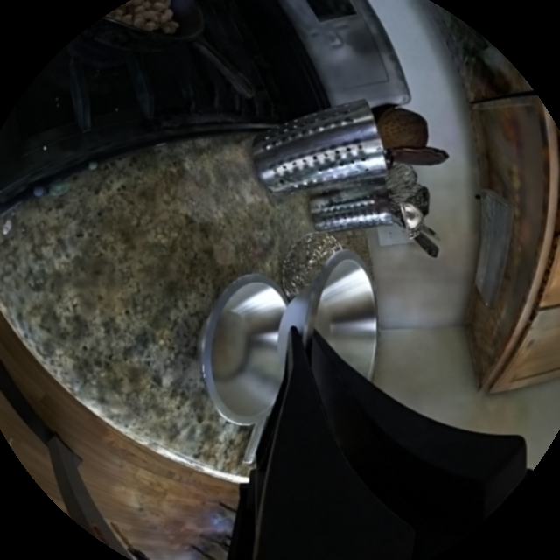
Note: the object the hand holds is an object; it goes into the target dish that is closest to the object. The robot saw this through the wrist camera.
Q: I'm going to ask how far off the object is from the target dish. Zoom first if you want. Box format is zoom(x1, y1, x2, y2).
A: zoom(170, 170, 450, 450)
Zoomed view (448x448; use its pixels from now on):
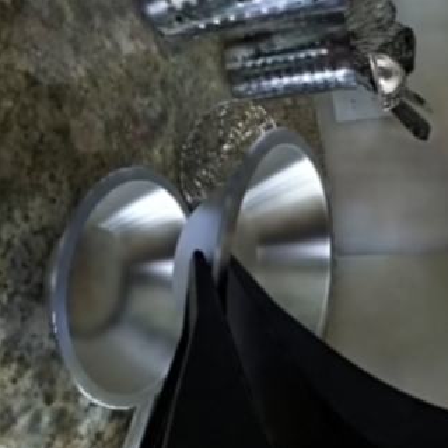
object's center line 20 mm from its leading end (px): (246, 270)
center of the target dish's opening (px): (148, 290)
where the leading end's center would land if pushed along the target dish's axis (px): (161, 265)
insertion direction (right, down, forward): [-0.87, 0.08, 0.49]
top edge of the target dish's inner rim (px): (158, 183)
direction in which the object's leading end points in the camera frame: [-0.76, 0.07, 0.65]
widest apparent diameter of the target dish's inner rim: 218 px
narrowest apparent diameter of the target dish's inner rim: 129 px

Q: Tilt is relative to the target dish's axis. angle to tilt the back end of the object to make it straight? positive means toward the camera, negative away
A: -10.7°
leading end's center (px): (215, 267)

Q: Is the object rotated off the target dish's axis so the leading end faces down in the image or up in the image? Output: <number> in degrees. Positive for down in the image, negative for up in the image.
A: -3.7

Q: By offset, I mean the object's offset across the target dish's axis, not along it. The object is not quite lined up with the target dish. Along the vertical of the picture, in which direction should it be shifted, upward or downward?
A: Downward

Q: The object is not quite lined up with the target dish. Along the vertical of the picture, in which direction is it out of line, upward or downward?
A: Upward

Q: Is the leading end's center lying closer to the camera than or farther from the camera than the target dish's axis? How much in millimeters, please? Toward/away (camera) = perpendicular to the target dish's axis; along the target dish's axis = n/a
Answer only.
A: 11.6 mm farther

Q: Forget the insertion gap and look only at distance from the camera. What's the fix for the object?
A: Move it toward the camera.
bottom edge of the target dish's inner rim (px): (140, 394)
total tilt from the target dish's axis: 11.3°
